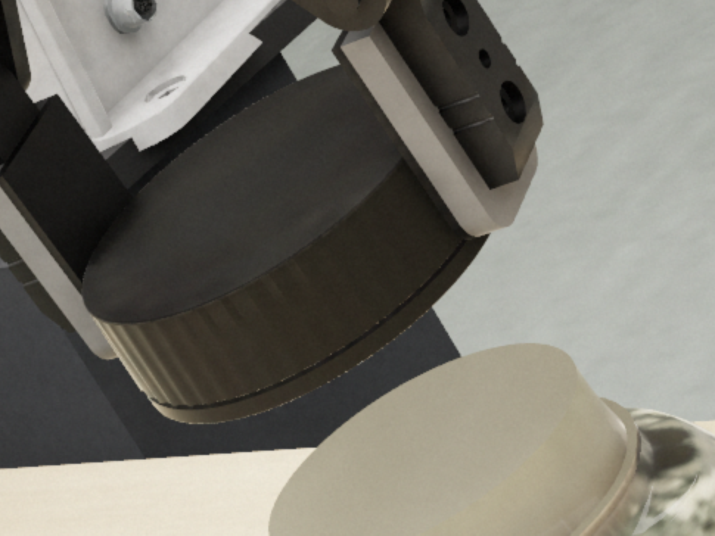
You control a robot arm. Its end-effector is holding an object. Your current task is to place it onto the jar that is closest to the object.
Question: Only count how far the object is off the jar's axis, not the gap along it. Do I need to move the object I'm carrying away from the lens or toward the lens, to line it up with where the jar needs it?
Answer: I need to move it away from the lens.
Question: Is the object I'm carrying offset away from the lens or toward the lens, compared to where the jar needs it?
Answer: It's offset toward the lens.
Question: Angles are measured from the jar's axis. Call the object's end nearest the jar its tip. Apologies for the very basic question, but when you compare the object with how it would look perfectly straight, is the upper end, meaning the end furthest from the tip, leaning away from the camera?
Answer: No
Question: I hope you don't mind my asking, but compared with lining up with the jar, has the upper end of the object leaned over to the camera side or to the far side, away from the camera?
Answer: Camera side
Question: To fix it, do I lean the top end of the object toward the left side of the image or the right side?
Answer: Right side
